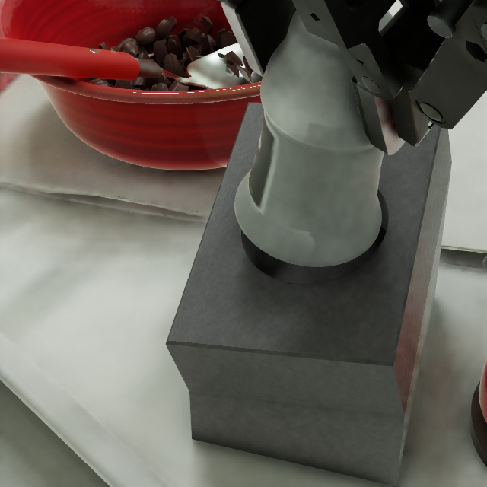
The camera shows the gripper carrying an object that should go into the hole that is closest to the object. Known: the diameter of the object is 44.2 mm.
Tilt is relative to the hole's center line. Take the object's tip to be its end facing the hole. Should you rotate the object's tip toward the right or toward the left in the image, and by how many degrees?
Toward the right, 19°
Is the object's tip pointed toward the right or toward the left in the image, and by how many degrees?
Toward the left, 19°
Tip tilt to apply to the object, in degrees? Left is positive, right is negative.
-19°
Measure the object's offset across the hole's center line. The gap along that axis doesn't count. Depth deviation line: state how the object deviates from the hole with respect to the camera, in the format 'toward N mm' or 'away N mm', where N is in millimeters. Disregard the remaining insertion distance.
toward 1.7 mm
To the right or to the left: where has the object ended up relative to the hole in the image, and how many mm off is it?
To the left, 1.0 mm
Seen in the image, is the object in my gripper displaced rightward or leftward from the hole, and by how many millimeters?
Leftward, 1.0 mm
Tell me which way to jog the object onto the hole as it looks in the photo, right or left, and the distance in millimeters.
Right, 1.0 millimeters
